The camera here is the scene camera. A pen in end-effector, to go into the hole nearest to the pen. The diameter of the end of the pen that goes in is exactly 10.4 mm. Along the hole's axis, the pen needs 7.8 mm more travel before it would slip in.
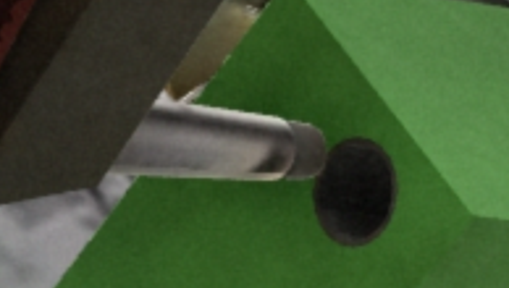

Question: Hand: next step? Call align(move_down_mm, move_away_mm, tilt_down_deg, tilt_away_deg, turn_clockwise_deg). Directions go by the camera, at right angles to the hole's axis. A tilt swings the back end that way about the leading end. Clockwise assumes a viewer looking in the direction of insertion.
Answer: align(4.5, -2.2, -1, 0, 0)
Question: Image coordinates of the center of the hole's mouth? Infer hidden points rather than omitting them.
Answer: (355, 192)
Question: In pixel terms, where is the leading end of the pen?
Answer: (309, 152)
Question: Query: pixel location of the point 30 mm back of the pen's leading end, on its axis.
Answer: (157, 137)
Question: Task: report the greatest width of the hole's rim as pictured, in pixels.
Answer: 96 px
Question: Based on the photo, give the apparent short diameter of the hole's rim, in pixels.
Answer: 73 px
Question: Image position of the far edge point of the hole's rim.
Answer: (318, 187)
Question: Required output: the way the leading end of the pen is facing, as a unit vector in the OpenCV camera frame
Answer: [0.65, 0.03, 0.76]
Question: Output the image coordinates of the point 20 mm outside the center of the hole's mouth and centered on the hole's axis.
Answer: (256, 180)
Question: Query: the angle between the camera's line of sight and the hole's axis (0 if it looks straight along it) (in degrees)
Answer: 40 deg
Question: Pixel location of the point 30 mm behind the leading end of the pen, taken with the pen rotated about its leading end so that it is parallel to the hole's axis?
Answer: (158, 132)
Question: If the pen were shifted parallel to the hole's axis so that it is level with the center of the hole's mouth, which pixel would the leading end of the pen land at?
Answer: (347, 156)
